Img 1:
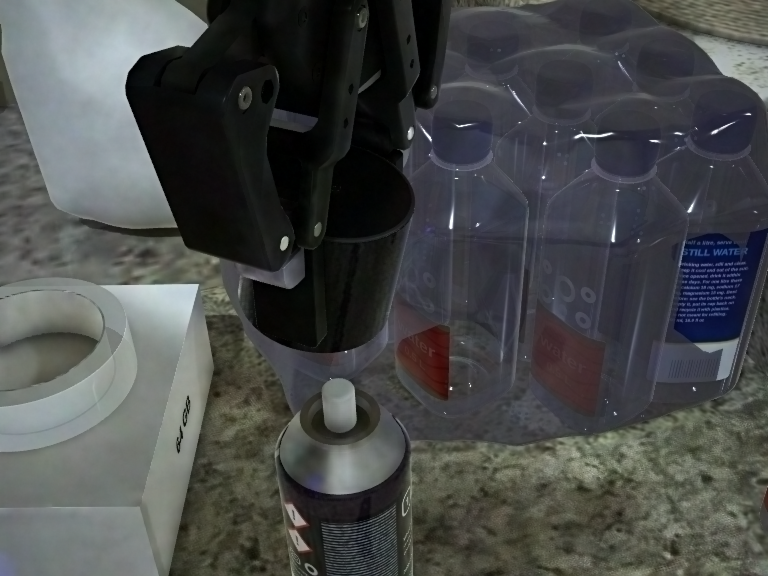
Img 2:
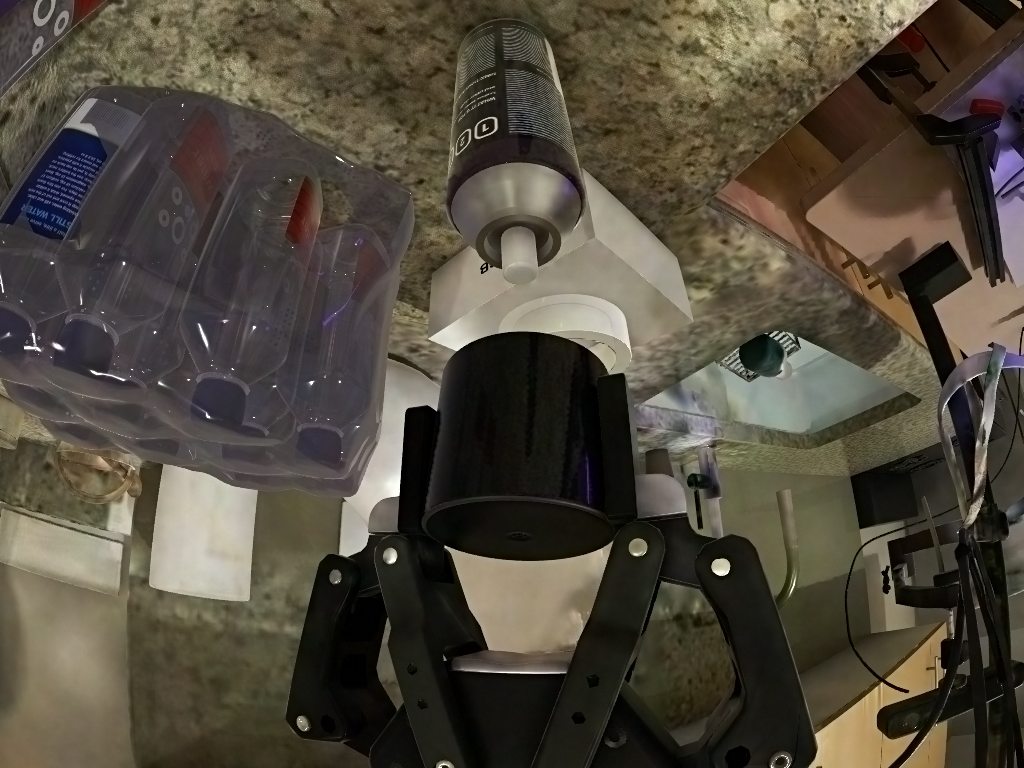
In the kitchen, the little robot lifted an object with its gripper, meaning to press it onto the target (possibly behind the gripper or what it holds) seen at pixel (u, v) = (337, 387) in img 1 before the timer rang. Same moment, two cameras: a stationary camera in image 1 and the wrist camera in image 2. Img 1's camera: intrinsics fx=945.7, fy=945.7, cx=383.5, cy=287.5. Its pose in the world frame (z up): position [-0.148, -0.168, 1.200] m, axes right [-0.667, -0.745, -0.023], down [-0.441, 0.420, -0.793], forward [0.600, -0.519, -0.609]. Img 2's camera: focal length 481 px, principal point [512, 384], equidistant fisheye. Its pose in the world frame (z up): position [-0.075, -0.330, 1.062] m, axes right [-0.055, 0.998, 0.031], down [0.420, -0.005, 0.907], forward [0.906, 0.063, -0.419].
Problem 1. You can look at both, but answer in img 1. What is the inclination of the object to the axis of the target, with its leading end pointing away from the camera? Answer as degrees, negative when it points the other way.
6

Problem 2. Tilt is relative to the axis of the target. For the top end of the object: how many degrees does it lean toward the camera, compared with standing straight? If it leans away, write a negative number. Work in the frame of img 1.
+6°

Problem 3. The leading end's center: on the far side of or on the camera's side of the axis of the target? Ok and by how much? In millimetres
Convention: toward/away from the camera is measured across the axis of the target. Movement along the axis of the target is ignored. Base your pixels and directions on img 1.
far side, 6 mm

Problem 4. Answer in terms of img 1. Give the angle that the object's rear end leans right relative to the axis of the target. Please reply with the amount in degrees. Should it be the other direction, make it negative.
11

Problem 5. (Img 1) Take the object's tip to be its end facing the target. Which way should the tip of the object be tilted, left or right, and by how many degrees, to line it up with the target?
Right, 11 degrees
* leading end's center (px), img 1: [314, 297]
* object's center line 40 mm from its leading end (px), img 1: [331, 205]
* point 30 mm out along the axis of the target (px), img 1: [333, 323]
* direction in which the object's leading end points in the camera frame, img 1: [-0.18, 0.73, 0.66]
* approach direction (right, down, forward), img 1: [0.02, 0.79, 0.61]
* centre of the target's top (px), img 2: [520, 276]
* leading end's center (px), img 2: [526, 388]
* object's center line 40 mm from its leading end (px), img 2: [520, 509]
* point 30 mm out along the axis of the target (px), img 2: [524, 355]
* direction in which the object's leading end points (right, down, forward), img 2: [0.05, -0.80, 0.59]
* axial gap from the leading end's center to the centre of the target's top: 37 mm
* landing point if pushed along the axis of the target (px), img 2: [521, 290]
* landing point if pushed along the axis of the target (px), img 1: [321, 377]

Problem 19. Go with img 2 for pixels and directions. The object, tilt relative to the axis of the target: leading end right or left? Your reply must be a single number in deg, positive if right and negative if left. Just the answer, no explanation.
4

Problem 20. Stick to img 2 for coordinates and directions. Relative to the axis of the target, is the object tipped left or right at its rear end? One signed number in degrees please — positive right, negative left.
-4
